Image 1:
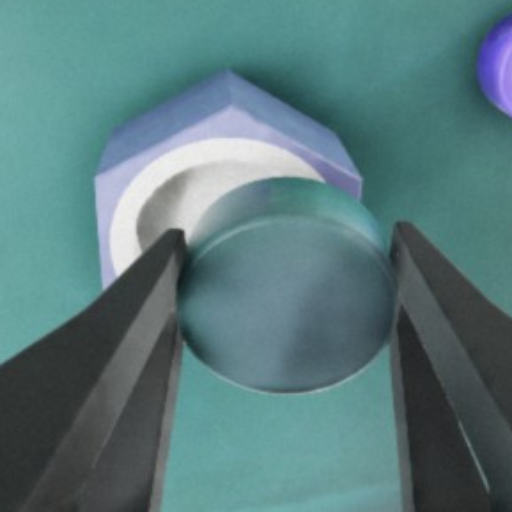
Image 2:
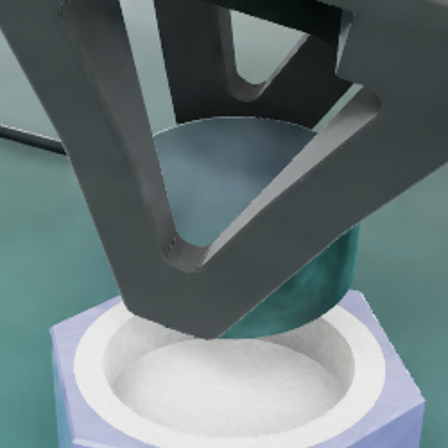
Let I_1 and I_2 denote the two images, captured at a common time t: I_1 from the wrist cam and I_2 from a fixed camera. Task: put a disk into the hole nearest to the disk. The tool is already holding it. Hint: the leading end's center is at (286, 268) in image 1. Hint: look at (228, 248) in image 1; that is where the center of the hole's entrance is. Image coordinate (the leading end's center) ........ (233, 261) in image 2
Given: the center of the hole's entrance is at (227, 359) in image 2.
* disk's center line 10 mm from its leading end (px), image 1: (286, 298)
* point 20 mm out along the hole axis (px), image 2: (229, 249)
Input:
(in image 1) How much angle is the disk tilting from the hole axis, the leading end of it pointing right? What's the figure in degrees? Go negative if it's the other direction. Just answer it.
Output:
7
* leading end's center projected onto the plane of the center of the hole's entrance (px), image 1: (279, 238)
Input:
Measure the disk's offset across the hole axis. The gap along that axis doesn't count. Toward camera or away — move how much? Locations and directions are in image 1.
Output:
0.6 mm away from the camera.
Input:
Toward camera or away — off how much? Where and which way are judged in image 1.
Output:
0.6 mm toward the camera.
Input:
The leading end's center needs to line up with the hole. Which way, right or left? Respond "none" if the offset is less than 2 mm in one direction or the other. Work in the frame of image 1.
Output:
left
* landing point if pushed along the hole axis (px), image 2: (231, 322)
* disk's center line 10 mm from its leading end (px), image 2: (232, 209)
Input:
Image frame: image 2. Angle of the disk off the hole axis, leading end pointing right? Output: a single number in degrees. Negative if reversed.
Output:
1
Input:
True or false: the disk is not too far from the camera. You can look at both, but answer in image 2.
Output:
False
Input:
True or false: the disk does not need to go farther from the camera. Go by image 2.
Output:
True
